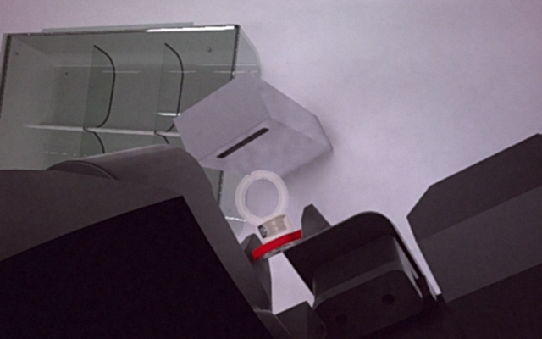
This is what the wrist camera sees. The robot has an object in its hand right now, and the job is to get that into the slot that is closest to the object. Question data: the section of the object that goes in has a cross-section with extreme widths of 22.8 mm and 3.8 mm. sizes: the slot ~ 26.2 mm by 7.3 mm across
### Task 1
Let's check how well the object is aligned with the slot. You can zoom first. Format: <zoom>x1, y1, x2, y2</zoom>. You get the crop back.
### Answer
<zoom>100, 70, 300, 270</zoom>
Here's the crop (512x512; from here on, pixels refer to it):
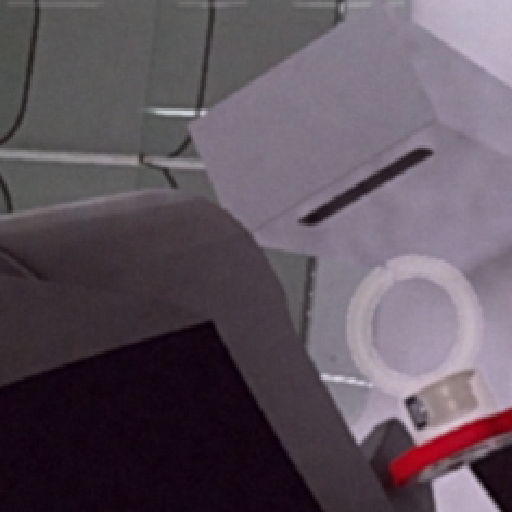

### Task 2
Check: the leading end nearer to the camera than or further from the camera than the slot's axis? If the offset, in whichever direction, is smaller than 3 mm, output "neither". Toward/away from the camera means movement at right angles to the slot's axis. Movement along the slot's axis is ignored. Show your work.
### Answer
Leading end at (385, 264), slot at (365, 187)
Gap along the axis ≈ 15.2 mm
Pushed straight in, it lands at (348, 184)
Its miss has a component of 9.6 px nearer to the camera
Scale that way ≈ 1.96 px/mm
Offset = 9.6 / 1.96 = 4.9 mm
Answer: nearer

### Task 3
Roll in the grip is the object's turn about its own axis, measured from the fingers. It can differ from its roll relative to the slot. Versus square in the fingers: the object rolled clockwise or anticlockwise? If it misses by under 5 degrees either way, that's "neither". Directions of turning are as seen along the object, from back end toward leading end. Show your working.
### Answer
Across its leading end, its midline runs from (357, 280) to (414, 247)
Square in the fingers, that would run from (357, 280) to (415, 248)
So it's rolled about 1° anticlockwise
Answer: neither

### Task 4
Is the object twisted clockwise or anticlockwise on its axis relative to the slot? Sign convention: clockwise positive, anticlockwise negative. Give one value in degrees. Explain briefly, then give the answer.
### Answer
Across its leading end, its midline runs from (357, 280) to (414, 247)
Matched to the slot, that would run from (357, 280) to (414, 247)
So it's rolled about 0°
Answer: 0

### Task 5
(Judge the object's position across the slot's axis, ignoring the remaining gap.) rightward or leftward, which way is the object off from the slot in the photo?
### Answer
leftward

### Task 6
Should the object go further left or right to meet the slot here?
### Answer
right

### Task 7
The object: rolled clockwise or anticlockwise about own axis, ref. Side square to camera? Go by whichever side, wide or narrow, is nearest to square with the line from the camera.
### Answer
anticlockwise

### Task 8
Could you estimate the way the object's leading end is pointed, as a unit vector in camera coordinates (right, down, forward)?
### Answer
[-0.41, -0.88, 0.26]

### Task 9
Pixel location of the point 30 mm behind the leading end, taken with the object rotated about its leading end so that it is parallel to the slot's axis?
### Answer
(462, 431)

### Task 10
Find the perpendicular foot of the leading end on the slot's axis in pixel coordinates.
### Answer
(401, 265)
